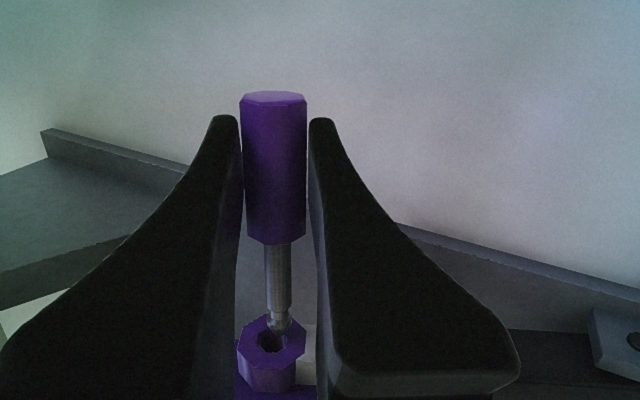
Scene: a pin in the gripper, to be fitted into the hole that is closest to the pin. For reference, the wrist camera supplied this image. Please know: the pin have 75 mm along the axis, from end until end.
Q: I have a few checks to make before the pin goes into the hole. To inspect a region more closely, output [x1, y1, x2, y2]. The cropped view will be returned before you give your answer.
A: [210, 260, 330, 380]
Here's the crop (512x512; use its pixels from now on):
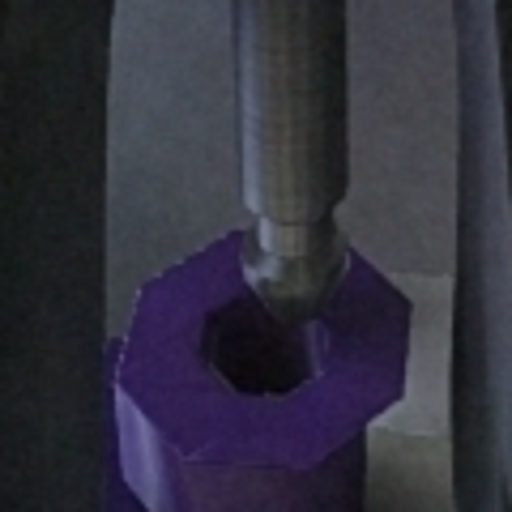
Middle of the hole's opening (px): [268, 341]
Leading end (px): [296, 306]
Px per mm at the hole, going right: 13.1
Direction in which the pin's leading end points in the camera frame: [-0.03, 0.90, 0.43]
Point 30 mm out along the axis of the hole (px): [259, 36]
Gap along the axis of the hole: 3 mm
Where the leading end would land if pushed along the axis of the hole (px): [297, 338]
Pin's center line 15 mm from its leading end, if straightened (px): [294, 159]
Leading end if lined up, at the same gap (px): [267, 310]
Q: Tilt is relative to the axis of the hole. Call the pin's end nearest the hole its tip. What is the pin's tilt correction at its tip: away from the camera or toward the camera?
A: The tip needs 4.2° away from the camera.
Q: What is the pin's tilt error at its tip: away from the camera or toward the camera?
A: The tip is off by 4.2° toward the camera.
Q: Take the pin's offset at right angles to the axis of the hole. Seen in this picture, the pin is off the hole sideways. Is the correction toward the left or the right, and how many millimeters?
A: Toward the left, 2 mm
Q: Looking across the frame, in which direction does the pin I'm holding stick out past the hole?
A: To the right.
